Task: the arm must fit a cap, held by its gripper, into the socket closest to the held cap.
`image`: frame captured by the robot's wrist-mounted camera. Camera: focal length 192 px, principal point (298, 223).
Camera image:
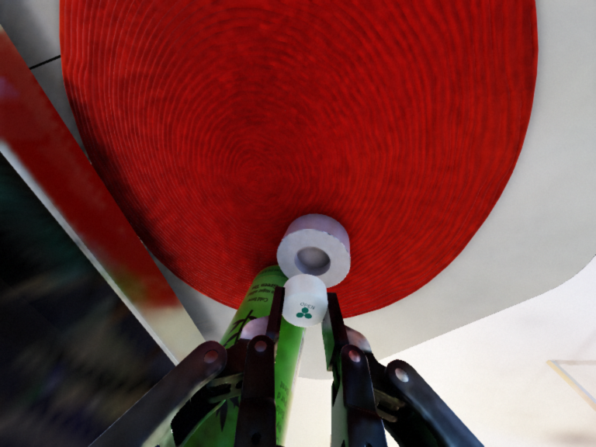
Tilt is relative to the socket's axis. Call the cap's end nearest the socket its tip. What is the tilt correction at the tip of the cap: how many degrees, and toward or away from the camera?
5° toward the camera
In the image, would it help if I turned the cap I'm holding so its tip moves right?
Yes
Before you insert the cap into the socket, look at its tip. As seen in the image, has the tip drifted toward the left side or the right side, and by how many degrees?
The left side, 10 degrees
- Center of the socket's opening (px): (312, 261)
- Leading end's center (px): (304, 290)
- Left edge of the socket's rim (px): (294, 257)
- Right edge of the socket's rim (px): (330, 266)
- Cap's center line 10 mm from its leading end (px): (304, 301)
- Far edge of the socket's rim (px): (308, 275)
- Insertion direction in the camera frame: [0.21, -0.45, 0.87]
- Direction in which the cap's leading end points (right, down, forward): [0.03, -0.40, 0.91]
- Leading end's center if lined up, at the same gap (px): (305, 292)
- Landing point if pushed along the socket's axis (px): (311, 260)
